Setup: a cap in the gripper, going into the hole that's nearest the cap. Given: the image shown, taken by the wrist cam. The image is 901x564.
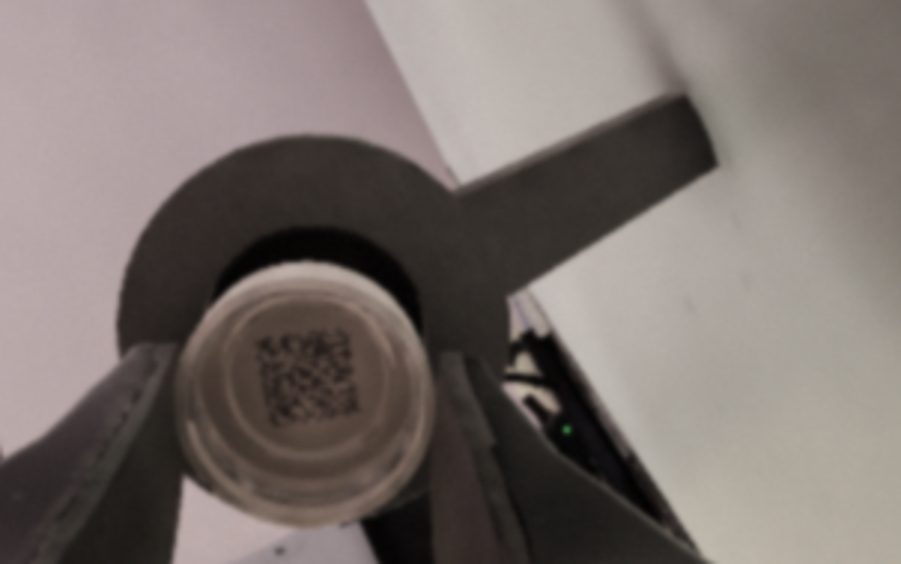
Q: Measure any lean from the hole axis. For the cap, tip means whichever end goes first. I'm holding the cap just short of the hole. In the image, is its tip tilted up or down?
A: Up
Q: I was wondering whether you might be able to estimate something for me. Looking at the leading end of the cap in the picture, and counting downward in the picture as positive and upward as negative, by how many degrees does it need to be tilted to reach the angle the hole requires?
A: +2.8°
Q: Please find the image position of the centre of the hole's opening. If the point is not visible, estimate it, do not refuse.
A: x=314, y=339
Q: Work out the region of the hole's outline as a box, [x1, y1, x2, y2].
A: [202, 225, 426, 447]
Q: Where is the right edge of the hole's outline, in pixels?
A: x=427, y=338
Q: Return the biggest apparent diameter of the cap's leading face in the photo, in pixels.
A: 232
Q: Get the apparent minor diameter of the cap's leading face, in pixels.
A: 222
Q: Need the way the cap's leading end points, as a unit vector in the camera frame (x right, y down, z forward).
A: [-0.03, -0.32, 0.95]
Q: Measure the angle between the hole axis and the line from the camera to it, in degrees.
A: 10.9
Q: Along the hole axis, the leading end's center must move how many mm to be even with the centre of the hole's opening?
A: Hard to tell from nearly end-on: about 16 to 35 mm. A side view would help.
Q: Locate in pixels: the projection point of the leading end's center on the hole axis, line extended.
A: x=311, y=374
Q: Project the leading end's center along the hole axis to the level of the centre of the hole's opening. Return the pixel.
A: x=312, y=340
